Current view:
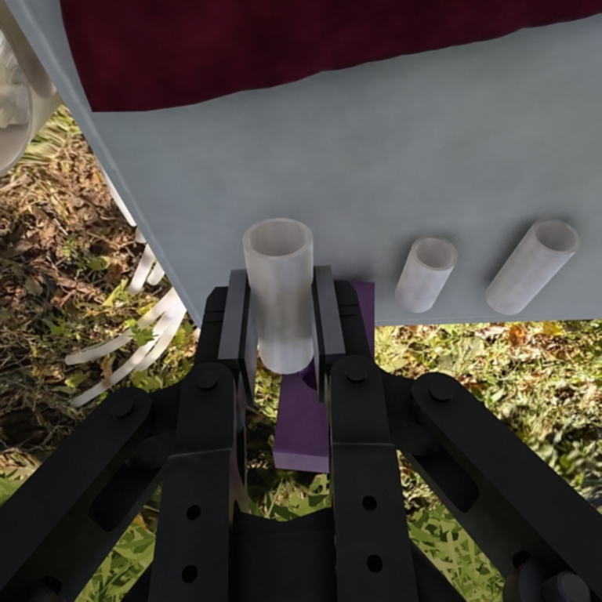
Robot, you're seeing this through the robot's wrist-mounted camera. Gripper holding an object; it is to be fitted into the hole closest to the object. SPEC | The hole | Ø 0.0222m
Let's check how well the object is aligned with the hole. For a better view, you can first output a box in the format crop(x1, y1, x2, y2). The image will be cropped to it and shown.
crop(170, 170, 480, 480)
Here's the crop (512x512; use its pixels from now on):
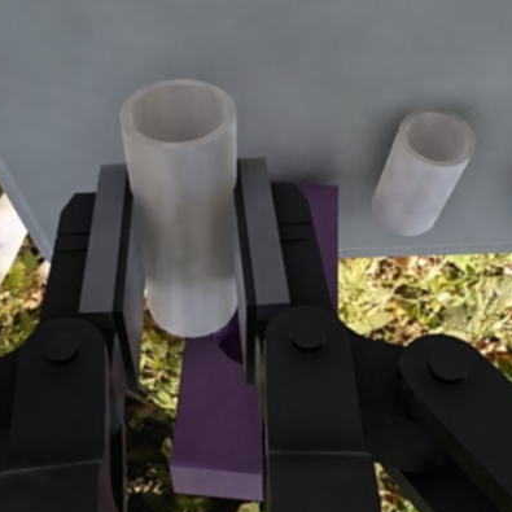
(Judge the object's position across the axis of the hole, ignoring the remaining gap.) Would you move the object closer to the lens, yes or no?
No
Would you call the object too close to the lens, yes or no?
Yes
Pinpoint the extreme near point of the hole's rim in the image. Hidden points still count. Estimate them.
(254,367)
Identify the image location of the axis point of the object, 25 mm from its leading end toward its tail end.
(186,219)
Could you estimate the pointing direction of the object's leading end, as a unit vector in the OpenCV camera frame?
[0.03, 0.71, 0.71]
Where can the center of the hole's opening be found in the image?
(256,325)
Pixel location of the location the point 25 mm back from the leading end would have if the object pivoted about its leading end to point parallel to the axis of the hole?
(191,244)
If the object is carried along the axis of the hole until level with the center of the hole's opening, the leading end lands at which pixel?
(194,347)
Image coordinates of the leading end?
(193,300)
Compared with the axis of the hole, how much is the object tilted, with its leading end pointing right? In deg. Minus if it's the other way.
3
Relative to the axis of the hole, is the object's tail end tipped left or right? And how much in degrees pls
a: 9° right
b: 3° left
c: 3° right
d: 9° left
b
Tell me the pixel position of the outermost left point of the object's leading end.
(149,298)
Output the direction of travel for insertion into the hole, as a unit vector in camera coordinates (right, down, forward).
[-0.02, 0.52, 0.85]
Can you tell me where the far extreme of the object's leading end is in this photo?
(197,267)
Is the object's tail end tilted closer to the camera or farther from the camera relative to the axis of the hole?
Farther
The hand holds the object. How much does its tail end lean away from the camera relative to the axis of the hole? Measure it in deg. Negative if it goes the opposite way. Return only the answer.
13
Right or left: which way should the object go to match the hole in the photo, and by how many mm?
Right, 15.2 mm
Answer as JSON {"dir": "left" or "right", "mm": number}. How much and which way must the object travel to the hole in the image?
{"dir": "right", "mm": 15.2}
